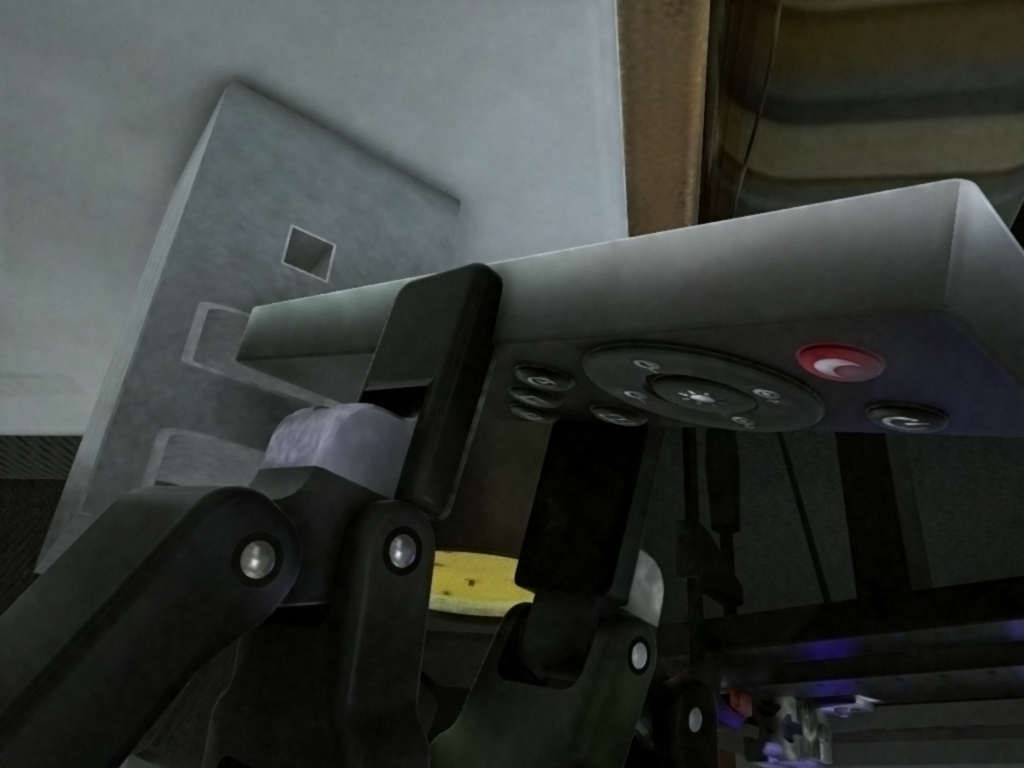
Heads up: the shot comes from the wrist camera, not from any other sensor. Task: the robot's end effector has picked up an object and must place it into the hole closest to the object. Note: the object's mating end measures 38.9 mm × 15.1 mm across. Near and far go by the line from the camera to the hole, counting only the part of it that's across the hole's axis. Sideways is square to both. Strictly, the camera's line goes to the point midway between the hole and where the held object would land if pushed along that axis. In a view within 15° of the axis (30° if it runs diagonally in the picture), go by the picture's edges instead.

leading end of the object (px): (315, 361)
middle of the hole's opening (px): (283, 361)
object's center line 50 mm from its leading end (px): (441, 353)
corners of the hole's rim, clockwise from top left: (210, 301), (362, 361), (351, 417), (192, 360)
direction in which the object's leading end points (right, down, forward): [-0.67, 0.01, 0.74]
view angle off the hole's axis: 33°
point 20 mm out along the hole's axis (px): (316, 326)
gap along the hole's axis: 9 mm
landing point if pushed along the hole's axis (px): (300, 375)
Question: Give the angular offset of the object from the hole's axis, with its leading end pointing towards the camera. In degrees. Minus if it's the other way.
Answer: -13
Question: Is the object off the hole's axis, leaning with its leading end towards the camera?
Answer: no
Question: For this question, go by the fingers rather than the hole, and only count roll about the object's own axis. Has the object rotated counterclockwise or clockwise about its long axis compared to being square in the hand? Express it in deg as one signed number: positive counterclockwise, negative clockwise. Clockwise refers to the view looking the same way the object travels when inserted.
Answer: 6
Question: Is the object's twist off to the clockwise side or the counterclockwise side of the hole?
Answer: counterclockwise
